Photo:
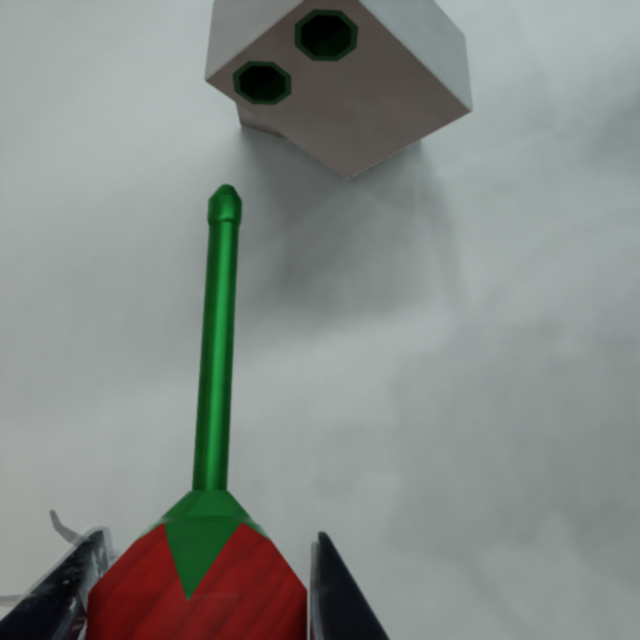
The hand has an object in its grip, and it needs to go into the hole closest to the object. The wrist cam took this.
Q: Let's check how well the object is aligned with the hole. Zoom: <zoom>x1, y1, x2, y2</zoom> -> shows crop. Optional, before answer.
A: <zoom>50, 20, 410, 380</zoom>
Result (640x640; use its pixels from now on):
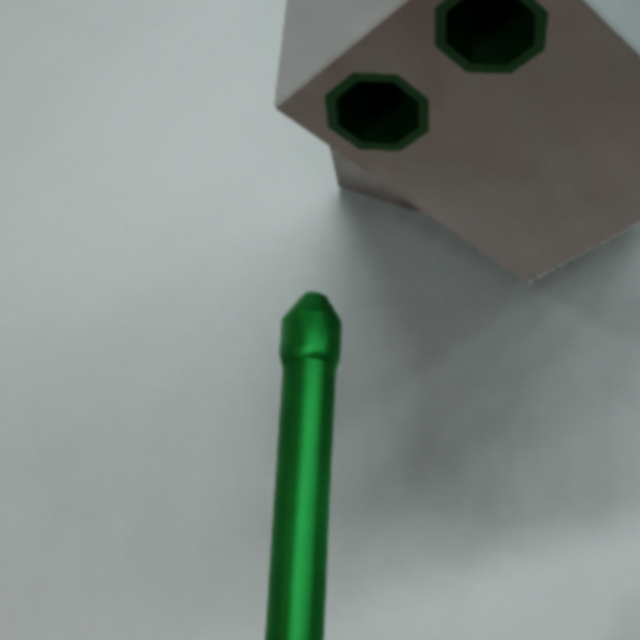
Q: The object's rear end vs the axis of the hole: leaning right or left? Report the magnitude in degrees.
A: right, 1.7°
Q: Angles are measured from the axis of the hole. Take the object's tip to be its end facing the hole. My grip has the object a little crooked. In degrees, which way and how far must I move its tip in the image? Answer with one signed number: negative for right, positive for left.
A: -1.7°
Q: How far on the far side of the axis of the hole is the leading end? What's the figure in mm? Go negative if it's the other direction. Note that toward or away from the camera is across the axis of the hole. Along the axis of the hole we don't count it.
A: -0.4
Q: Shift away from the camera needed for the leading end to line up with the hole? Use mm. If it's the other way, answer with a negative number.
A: 0.4
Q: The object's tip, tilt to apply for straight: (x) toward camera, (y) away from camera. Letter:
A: y
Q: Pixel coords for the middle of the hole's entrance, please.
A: (377, 113)
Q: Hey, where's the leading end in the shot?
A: (313, 297)
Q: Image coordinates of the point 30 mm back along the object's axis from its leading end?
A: (298, 568)
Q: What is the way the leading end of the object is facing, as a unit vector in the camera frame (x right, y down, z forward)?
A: [-0.01, -0.93, 0.36]
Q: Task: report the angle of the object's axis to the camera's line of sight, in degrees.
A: 57.3°
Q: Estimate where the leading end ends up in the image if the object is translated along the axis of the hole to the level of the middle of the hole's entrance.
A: (331, 104)
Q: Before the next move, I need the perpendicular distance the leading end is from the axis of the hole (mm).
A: 5.3 mm
